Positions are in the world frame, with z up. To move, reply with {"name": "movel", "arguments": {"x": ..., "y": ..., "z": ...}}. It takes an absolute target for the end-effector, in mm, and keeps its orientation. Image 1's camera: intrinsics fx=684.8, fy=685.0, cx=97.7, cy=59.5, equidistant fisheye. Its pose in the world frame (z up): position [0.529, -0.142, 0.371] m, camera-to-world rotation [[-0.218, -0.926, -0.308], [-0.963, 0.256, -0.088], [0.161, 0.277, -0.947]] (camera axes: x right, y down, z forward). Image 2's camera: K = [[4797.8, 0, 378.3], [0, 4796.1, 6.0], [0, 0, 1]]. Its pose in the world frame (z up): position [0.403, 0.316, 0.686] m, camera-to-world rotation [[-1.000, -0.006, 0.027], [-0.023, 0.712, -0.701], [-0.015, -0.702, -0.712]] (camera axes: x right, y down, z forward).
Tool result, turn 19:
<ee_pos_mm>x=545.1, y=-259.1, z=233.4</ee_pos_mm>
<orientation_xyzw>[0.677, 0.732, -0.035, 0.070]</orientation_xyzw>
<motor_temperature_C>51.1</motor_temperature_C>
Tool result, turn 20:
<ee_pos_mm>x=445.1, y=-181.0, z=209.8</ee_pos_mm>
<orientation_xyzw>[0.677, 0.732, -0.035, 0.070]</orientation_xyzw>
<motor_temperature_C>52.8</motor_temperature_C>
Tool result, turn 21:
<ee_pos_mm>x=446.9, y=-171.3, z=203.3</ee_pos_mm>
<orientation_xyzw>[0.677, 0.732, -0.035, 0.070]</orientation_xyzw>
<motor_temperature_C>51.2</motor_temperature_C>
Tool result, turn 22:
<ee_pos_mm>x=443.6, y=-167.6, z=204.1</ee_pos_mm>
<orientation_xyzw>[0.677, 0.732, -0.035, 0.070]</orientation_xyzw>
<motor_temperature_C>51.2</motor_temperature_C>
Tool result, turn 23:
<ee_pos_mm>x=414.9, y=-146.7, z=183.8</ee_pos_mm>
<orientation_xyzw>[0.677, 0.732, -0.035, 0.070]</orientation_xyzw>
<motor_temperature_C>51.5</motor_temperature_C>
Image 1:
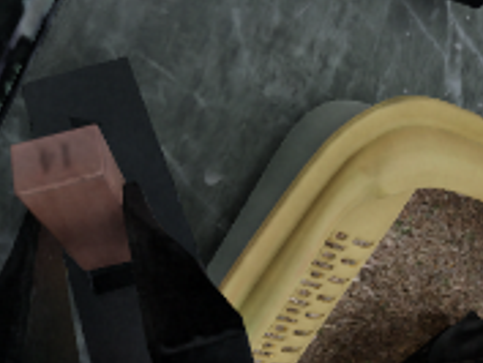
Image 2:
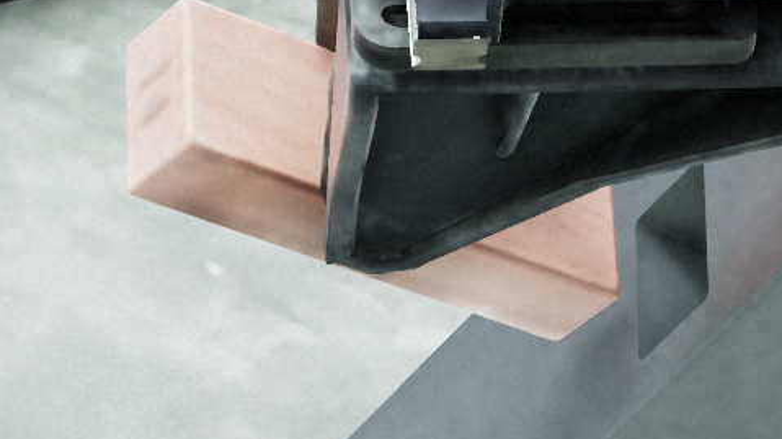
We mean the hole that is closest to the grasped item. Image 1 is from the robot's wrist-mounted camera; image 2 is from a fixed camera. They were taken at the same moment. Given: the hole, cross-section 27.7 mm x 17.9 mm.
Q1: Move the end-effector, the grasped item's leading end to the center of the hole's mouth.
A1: {"name": "movel", "arguments": {"x": 402.1, "y": -148.6, "z": 179.5}}
